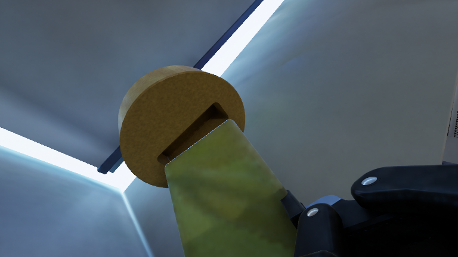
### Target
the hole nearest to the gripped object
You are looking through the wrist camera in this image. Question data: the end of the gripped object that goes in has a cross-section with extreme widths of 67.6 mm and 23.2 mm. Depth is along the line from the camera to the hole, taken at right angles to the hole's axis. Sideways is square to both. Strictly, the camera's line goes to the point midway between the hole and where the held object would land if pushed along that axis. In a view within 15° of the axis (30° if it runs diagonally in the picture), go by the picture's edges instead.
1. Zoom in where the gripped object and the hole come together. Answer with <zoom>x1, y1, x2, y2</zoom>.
<zoom>130, 17, 370, 257</zoom>
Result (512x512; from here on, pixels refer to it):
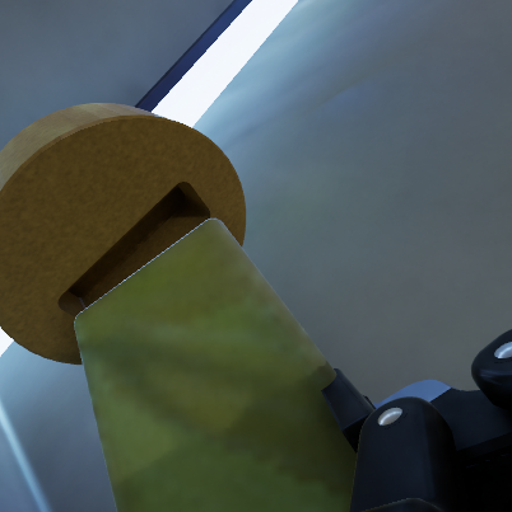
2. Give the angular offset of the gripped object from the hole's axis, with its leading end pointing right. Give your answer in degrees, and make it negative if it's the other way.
11
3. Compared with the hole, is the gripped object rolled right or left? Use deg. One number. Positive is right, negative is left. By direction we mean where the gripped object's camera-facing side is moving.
0
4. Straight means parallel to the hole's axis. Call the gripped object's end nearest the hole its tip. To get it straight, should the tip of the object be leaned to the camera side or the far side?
Lean it 10° to the far side.
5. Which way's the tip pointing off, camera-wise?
Toward the camera.
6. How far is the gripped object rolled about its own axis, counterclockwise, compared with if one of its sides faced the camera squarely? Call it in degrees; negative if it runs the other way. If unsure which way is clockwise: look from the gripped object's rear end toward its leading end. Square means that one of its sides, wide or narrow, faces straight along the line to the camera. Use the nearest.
17
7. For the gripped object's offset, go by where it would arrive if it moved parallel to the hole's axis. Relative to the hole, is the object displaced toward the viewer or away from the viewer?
Away from the viewer
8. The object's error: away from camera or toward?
Away from the camera.
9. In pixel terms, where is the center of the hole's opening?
(140, 256)
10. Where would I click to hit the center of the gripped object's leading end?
(155, 276)
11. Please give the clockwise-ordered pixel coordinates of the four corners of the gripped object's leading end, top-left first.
(71, 315), (211, 212), (231, 240), (106, 331)
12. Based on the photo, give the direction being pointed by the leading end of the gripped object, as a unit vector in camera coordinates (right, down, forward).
[-0.44, -0.63, 0.64]
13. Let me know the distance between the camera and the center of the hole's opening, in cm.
14.3 cm
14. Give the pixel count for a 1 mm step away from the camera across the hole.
2.0
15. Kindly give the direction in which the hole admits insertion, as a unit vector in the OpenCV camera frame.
[-0.54, -0.41, 0.74]
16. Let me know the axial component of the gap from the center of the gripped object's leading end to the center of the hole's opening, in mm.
10 mm
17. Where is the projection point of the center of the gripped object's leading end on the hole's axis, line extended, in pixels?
(150, 267)
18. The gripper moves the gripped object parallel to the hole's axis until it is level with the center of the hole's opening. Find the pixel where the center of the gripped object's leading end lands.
(145, 264)
